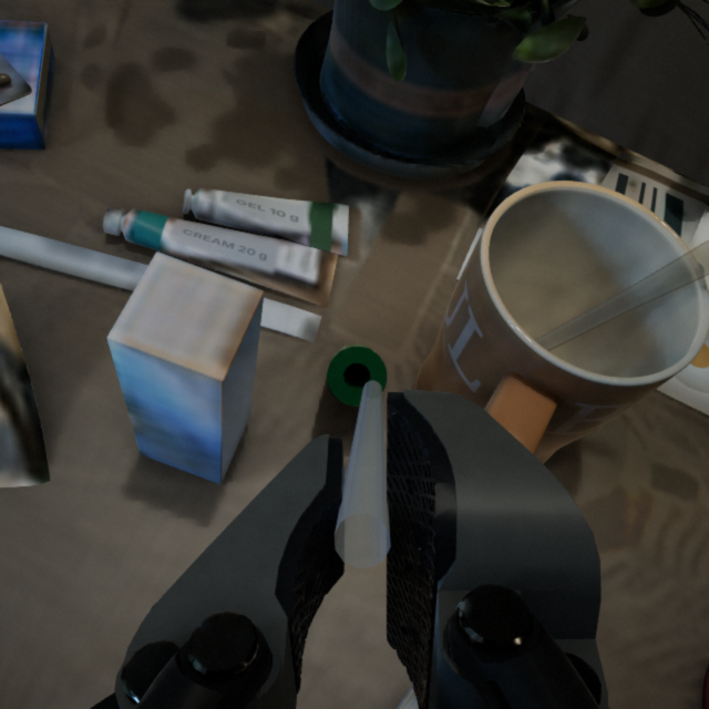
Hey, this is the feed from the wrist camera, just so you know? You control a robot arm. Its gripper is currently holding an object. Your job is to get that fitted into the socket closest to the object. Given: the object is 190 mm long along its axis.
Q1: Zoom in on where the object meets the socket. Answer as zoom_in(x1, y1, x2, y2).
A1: zoom_in(310, 330, 430, 450)
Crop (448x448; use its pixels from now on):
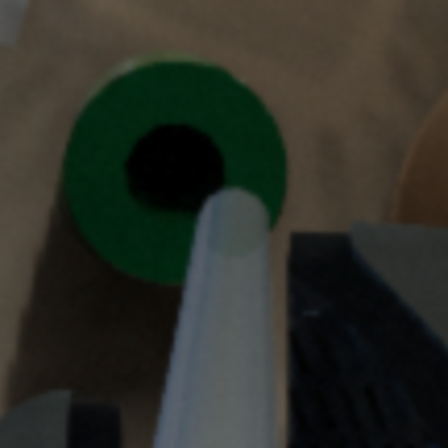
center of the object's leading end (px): (233, 223)
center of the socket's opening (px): (175, 173)
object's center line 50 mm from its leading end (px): (229, 283)
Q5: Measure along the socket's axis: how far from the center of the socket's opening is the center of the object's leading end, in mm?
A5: Hard to tell when looking along the axis: roughly 0 to 29 mm. A side view would help.
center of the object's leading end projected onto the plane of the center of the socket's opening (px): (226, 208)
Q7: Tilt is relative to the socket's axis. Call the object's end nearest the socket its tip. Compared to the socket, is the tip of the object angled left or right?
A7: Right.
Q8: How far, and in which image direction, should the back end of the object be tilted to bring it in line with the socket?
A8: 3° to the right
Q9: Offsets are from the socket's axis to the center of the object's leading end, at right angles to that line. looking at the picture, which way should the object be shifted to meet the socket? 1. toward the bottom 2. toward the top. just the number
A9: 2
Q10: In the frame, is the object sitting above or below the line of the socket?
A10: Below
